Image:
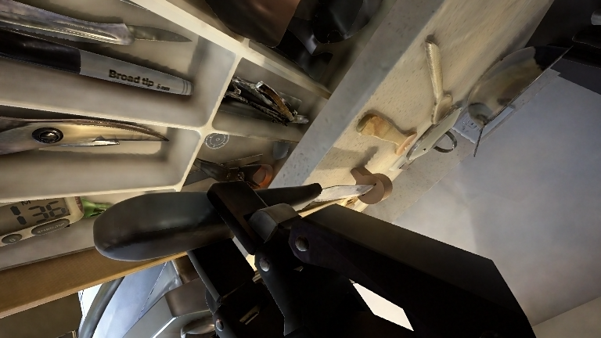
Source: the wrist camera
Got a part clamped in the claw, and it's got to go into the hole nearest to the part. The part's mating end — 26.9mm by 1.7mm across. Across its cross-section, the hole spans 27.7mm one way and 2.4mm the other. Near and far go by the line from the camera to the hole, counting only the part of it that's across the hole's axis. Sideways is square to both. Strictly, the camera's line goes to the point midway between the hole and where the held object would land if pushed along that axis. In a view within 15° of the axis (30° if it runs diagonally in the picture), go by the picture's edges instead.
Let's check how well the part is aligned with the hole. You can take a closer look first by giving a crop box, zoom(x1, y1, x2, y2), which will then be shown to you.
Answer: zoom(320, 130, 420, 230)
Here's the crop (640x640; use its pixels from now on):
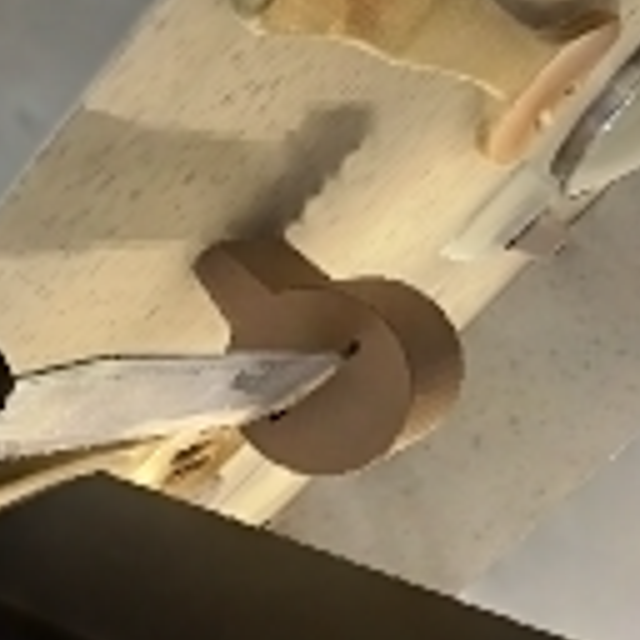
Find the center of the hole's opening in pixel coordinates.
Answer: (312, 382)
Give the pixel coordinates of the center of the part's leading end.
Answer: (307, 384)
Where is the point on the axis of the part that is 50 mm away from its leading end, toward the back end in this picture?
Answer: (218, 400)
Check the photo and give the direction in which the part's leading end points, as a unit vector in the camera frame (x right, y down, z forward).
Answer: [0.60, 0.01, 0.80]
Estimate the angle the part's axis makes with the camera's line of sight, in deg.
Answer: 20 deg
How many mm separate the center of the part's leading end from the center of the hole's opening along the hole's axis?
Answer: Unclear from this far: probably 0 to 18 mm. A closer look would help.
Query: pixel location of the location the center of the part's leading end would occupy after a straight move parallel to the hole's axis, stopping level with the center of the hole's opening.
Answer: (311, 382)
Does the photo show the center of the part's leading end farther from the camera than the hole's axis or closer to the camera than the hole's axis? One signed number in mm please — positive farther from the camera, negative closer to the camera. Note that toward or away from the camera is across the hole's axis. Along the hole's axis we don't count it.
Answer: 0.3
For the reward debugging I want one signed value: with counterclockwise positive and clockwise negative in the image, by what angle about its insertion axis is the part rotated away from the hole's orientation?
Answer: -5°
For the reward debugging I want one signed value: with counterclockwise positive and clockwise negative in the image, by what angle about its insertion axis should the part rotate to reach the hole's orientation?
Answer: 5°
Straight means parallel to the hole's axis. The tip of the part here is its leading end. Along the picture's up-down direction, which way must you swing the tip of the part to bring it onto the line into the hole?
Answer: Upward
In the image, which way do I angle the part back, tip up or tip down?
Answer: Tip up
